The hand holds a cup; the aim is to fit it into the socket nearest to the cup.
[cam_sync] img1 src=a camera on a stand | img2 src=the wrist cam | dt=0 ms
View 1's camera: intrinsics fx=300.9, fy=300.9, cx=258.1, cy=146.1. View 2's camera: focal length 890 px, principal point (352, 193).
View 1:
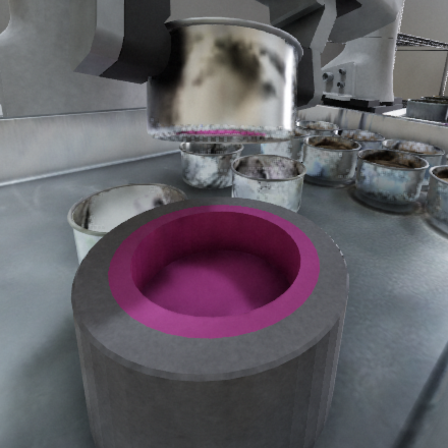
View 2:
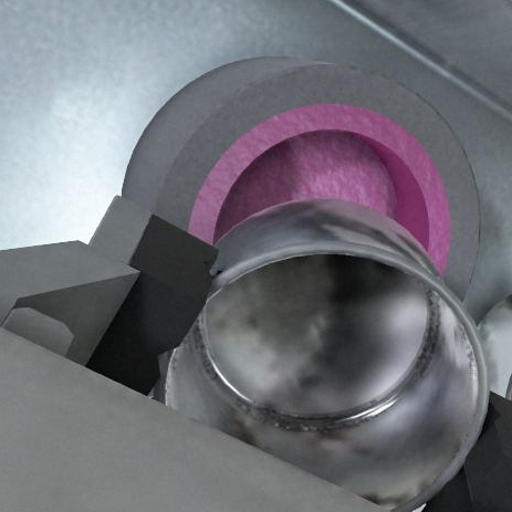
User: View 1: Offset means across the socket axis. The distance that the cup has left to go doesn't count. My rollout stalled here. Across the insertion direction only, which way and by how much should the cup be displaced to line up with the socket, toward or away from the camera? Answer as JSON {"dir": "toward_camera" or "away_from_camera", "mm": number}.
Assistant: {"dir": "toward_camera", "mm": 12}

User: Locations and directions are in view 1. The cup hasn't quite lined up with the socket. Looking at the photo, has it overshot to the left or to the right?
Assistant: It has overshot to the right.

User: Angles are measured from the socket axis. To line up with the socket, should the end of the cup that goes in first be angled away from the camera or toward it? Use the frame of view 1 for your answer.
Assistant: away

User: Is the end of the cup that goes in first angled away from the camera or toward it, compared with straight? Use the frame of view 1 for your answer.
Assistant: toward
